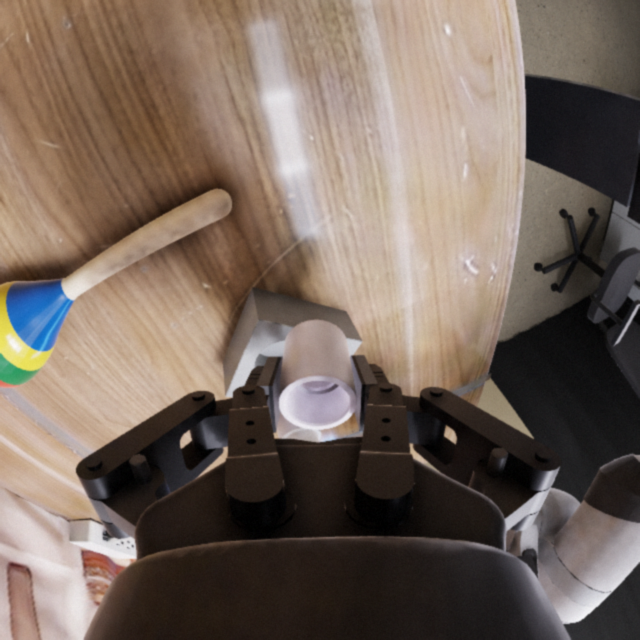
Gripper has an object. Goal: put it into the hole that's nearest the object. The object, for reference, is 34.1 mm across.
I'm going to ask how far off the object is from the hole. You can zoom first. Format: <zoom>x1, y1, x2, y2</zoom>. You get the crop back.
<zoom>170, 210, 440, 480</zoom>
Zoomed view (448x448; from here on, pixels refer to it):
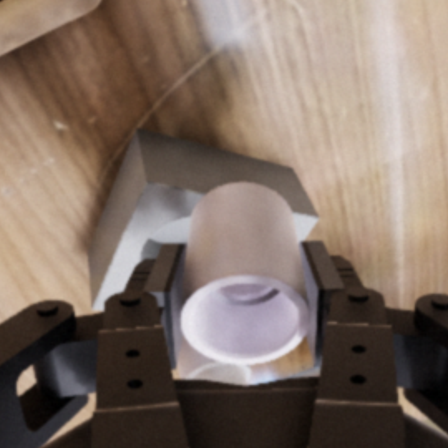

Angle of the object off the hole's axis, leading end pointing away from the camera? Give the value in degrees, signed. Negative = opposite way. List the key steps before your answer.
If it were straight, the object would be seen about 46° from end-on
It's seen about 35° from end-on
Its tail end leans 46 - 35 = 11° closer to the camera, so its leading end points farther from the camera
=> 11

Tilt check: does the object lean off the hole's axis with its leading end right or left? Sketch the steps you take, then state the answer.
Leading end at (241, 226)
30 mm back along its center line: (244, 288)
If it were straight, that would be at (268, 296)
The difference has a component of 21.5 px left
At about 3.55 px/mm, that's 21.5 / 3.55 = 6.1 mm
Its tail end leans asin(6.1 / 30) = 12° that way, so its leading end points right
=> right

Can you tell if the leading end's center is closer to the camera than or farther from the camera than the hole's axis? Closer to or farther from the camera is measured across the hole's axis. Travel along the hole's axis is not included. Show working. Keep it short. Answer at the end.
Leading end at (241, 226), hole at (192, 255)
Gap along the axis ≈ 15.6 mm
Pushed straight in, it lands at (230, 195)
Its miss has a component of 45.6 px closer to the camera
Scale that way ≈ 1.96 px/mm
Offset = 45.6 / 1.96 = 23.3 mm
=> closer

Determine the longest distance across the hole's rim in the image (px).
105 px

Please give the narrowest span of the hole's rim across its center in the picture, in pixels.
71 px

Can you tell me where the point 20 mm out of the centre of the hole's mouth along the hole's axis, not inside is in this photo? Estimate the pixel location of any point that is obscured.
(203, 295)

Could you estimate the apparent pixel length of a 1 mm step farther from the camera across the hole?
1.8

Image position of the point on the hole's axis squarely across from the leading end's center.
(200, 286)
